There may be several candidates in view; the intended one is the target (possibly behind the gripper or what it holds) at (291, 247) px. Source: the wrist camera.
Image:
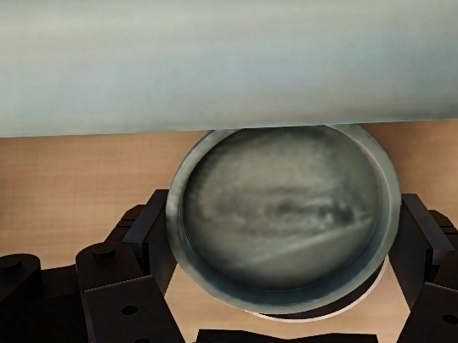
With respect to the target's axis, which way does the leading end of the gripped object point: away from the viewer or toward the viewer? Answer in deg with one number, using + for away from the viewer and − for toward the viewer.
2

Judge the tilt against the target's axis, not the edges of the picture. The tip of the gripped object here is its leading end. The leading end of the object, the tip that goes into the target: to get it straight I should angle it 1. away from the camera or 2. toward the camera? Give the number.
2

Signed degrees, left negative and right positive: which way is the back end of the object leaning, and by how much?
+7°

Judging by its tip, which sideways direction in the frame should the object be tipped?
Right

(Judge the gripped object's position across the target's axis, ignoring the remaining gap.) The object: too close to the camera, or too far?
Too close

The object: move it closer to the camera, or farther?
Farther

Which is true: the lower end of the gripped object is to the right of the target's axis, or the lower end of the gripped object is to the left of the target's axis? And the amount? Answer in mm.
Left, 3.3 mm

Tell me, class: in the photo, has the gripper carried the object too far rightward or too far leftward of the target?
It has carried it too far leftward.
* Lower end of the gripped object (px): (281,204)
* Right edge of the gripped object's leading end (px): (377,200)
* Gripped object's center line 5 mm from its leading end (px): (283,213)
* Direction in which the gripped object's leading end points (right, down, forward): [-0.07, -0.34, 0.94]
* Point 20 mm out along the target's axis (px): (291,290)
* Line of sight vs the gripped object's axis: 31°
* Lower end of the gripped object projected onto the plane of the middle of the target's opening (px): (282,192)
